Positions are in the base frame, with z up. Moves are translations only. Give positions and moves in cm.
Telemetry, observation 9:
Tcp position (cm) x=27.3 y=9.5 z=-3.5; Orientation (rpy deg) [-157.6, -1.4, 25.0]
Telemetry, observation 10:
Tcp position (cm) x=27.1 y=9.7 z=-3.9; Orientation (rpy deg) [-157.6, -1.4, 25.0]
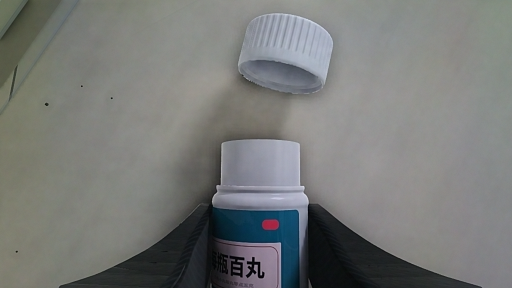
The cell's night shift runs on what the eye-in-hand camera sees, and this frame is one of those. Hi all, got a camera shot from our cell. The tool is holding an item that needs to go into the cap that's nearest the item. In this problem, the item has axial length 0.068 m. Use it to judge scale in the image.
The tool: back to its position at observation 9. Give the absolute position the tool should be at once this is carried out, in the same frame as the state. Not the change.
x=27.3 y=9.5 z=-3.5

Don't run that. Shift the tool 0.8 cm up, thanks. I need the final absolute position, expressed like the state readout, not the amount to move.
x=27.1 y=9.7 z=-3.1
